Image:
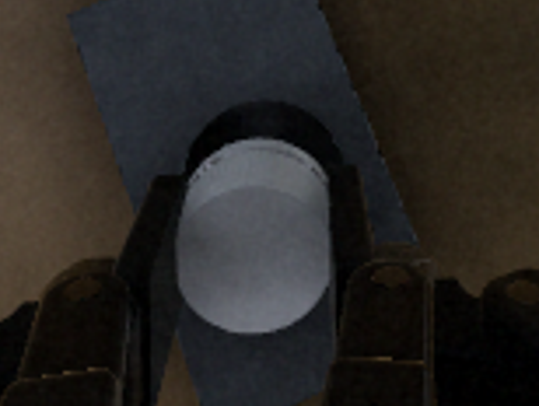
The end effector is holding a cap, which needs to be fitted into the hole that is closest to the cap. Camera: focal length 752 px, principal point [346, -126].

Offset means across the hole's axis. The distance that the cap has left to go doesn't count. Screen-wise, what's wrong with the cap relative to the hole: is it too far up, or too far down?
It's too far down on the screen.

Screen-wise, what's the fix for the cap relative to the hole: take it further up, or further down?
Take it further up on the screen.

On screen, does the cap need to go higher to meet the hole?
Yes

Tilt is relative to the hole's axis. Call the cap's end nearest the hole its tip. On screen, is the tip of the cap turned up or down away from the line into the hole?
up

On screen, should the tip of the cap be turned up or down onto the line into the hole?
down
